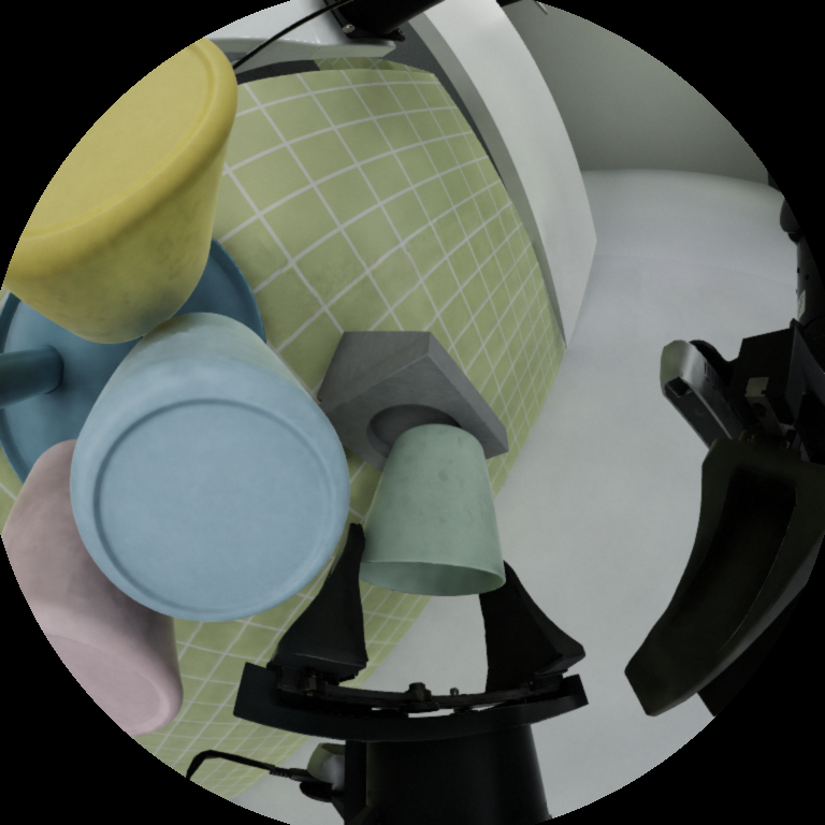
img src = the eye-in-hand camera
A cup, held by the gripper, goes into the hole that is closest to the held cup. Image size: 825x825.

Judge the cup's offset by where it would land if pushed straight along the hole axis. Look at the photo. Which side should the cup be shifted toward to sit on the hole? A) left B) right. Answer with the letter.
A

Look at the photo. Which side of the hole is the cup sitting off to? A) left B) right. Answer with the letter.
B

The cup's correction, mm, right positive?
-14.9 mm

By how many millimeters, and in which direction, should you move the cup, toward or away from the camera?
5.5 mm toward the camera

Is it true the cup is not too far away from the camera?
No

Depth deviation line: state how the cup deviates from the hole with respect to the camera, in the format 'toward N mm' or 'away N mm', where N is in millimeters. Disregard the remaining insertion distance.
away 5.5 mm
